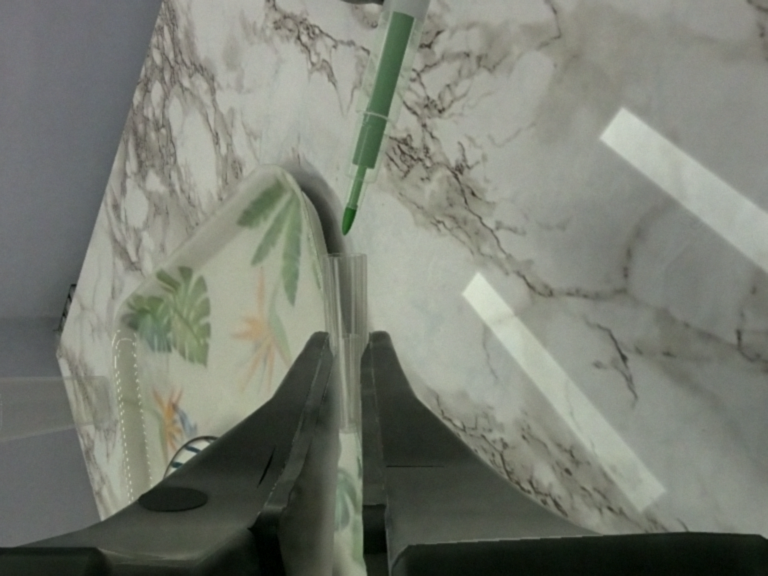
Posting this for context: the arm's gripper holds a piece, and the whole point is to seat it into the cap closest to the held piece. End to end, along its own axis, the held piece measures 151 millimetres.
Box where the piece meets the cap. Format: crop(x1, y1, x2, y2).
crop(270, 130, 440, 300)
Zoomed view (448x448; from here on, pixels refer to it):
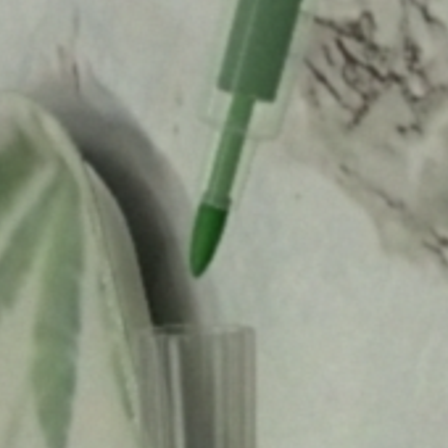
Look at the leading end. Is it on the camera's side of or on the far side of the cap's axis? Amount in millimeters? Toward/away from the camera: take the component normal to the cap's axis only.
Unclear from this view: somewhere between 12.0 mm to the camera's side and 0.0 mm. A closer look or another angle would help.
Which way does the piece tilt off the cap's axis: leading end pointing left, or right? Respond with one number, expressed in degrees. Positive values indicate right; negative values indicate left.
-17
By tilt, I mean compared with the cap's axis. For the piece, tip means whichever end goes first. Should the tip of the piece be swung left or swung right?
It should be swung right.
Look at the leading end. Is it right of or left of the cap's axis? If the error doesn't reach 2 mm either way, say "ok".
ok
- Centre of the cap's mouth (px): (195, 330)
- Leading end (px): (195, 278)
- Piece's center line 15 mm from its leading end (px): (241, 106)
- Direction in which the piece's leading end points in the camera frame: [-0.27, 0.96, 0.08]
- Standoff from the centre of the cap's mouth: 4.6 mm
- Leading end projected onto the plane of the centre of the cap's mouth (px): (196, 331)
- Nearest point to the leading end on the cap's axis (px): (193, 277)
